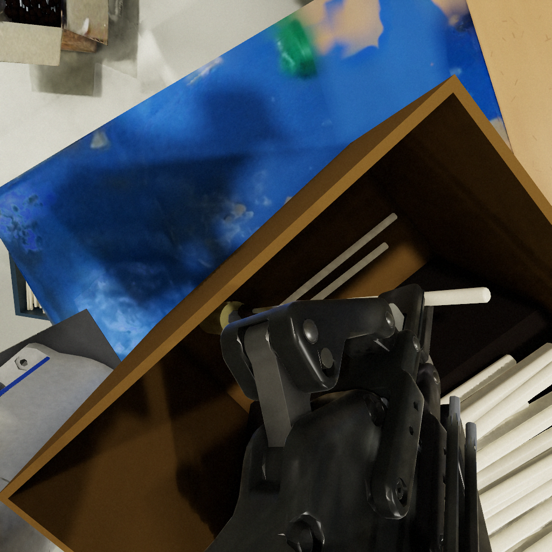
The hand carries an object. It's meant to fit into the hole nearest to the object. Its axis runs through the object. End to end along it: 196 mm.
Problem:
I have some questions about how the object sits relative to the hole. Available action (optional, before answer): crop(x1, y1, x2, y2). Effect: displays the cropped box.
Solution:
crop(170, 260, 270, 360)
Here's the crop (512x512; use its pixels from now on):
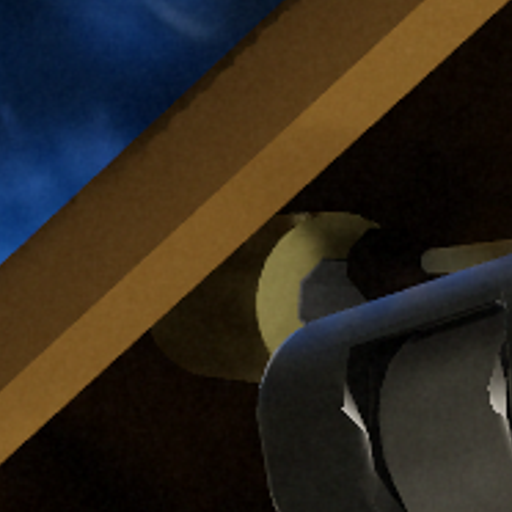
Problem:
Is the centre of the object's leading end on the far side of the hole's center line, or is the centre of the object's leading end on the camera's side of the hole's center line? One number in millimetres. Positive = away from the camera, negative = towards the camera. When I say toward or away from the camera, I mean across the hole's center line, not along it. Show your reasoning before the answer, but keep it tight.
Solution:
Leading end at [365, 266], hole at [337, 301]
Gap along the axis ≈ 2.1 mm
Pushed straight in, it lands at [359, 266]
Its miss has a component of 20.9 px away from the camera
Scale that way ≈ 5.57 px/mm
Offset = 20.9 / 5.57 = 3.8 mm
So: 3.8
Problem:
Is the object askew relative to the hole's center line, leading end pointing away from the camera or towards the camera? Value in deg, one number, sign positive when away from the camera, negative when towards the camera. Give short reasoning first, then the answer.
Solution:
Leading end at [365, 266]
30 mm back along its center line: [467, 259]
If it were straight, that would be at [456, 266]
The difference has a component of 10.6 px away from the camera
At about 5.86 px/mm, that's 10.6 / 5.86 = 1.8 mm
Its tail end leans asin(1.8 / 30) = 3° that way, so its leading end points towards the camera
So: -3
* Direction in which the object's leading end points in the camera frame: [-0.58, 0.11, 0.81]
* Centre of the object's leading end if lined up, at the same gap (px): [343, 301]
